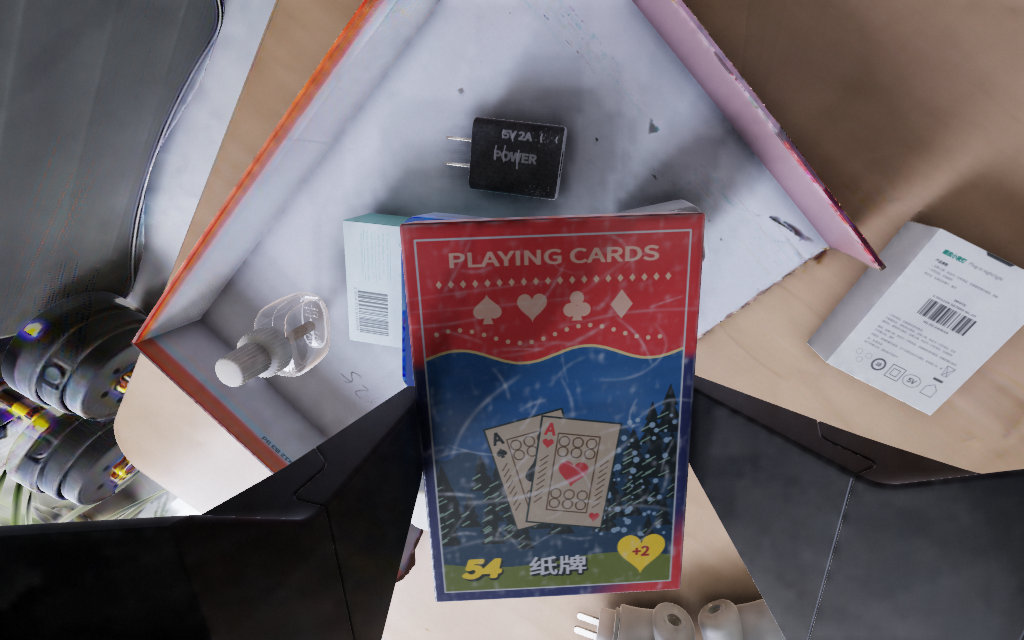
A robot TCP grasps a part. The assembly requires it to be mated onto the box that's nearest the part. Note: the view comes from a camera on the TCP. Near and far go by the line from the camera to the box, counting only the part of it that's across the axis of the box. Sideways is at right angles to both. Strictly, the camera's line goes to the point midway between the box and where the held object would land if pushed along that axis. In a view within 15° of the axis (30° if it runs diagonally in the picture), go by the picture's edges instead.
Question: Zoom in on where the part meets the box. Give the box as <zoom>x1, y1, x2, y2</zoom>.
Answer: <zoom>230, 30, 840, 640</zoom>
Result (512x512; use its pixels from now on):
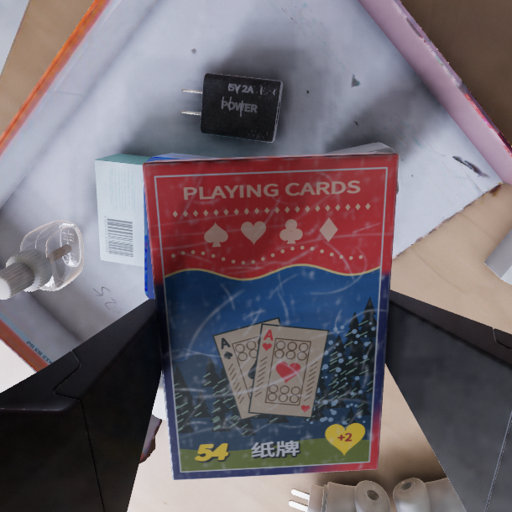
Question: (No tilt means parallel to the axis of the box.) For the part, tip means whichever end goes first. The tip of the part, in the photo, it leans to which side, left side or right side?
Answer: left
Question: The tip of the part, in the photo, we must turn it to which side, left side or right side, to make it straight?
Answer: right
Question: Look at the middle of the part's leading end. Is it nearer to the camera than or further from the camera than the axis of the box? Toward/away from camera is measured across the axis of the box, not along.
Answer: Nearer
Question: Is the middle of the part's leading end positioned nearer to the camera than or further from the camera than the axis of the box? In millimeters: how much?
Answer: Nearer, 40 mm
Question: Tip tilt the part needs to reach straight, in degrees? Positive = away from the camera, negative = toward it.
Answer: -11°
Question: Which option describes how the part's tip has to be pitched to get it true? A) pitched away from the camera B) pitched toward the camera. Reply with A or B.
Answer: B
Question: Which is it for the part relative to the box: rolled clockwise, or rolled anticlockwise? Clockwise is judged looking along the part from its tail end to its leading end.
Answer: Anticlockwise
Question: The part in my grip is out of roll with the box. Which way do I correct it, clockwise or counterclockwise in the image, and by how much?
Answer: Clockwise, by 7°.
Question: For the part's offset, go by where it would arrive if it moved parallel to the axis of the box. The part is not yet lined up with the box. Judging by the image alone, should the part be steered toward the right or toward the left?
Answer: Toward the left
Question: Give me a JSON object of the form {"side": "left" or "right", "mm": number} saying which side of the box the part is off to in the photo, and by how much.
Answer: {"side": "right", "mm": 38}
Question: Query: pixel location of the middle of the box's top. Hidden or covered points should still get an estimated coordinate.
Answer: (191, 241)
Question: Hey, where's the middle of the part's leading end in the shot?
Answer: (265, 306)
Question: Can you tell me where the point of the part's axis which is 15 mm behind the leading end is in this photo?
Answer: (272, 329)
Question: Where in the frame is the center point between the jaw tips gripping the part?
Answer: (261, 310)
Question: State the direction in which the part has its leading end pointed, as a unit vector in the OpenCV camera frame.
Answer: [-0.04, -0.25, 0.97]
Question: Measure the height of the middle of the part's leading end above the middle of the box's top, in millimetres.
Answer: 96 mm
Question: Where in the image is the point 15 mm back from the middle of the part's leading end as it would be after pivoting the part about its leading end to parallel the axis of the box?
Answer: (259, 333)
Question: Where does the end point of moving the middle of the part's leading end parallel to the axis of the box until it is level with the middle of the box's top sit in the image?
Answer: (285, 218)
